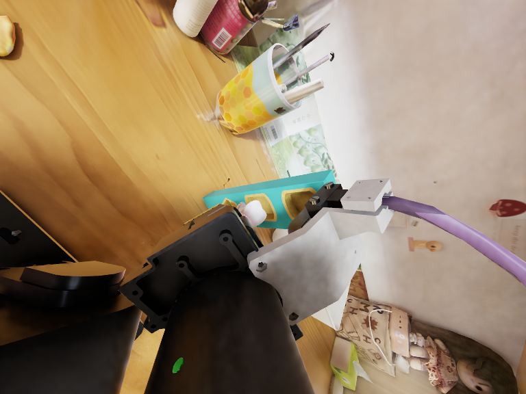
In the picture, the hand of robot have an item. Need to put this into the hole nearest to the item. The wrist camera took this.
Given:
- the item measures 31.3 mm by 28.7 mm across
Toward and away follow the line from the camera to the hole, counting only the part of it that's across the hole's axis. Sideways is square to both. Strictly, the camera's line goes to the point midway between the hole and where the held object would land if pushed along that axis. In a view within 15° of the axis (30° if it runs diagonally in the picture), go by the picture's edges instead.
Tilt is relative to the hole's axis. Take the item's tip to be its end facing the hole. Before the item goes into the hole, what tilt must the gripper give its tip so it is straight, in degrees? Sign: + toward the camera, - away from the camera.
-5°
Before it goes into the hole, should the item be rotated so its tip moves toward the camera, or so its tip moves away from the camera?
It should be rotated so its tip moves away from the camera.
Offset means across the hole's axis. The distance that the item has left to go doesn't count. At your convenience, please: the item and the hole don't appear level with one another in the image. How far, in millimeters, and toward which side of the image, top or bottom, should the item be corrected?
Toward the bottom, 4.1 mm
